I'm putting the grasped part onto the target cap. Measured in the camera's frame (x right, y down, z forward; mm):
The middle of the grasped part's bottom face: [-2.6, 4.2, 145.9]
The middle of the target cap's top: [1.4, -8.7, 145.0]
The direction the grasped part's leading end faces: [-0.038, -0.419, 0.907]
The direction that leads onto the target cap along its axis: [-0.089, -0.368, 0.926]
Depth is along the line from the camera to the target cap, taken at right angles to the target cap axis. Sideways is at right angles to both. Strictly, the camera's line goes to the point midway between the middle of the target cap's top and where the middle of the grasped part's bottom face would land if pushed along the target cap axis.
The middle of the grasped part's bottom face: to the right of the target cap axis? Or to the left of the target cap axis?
Left
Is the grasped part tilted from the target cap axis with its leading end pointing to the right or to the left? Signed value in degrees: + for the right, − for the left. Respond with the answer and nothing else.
4
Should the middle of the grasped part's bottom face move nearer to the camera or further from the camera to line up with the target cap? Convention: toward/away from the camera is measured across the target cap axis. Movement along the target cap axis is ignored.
Nearer
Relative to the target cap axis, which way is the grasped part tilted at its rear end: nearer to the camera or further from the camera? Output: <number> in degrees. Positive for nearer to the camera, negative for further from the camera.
-2
